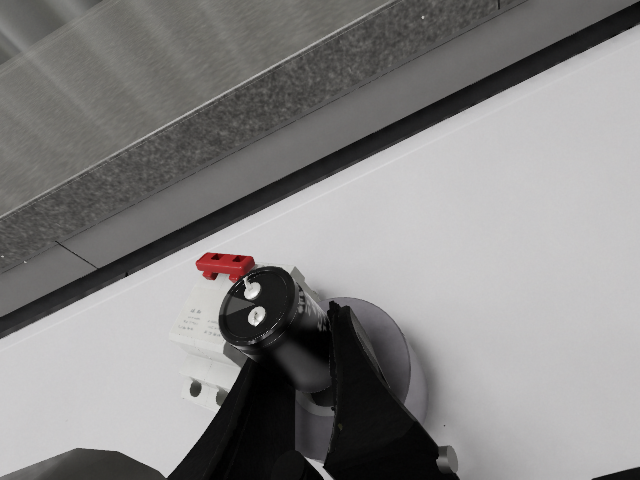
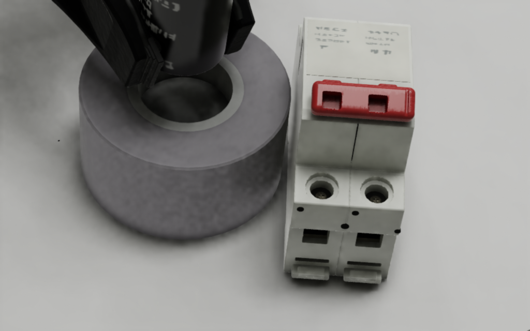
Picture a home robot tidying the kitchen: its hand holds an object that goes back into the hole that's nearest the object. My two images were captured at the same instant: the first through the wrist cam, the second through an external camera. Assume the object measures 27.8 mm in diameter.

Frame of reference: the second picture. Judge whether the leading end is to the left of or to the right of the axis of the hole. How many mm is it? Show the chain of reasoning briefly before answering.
Leading end at (180, 44), hole at (185, 87)
Gap along the axis ≈ 18.2 mm
Pushed straight in, it lands at (179, 84)
Its miss has a component of 6.7 px left
Scale that way ≈ 3.12 px/mm
Offset = 6.7 / 3.12 = 2.1 mm
=> Left, 2.1 mm
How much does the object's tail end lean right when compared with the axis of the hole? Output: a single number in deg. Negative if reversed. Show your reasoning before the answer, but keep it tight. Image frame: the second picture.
Leading end at (180, 44)
10 mm back along its center line: (183, 22)
If it were straight, that would be at (181, 22)
The difference has a component of 1.7 px right
At about 3.26 px/mm, that's 1.7 / 3.26 = 0.5 mm
Its tail end leans asin(0.5 / 10) = 3° that way, so its leading end points left
=> 3
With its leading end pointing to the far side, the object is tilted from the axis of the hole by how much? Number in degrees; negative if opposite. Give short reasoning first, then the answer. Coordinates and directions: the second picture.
If it were straight, the object would be seen about 44° from end-on
It's seen about 43° from end-on
Its tail end leans 44 - 43 = 1° to the near side, so its leading end points to the far side
=> 1
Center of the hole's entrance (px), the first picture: (329, 368)
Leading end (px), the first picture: (316, 357)
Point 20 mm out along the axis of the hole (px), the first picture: (310, 351)
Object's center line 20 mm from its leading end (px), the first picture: (291, 335)
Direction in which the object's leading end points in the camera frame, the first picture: [0.43, 0.59, 0.68]
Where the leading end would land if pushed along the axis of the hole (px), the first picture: (333, 372)
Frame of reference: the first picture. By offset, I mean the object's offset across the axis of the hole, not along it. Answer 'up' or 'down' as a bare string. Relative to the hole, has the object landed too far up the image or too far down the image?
down
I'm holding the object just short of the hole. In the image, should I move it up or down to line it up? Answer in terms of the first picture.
up
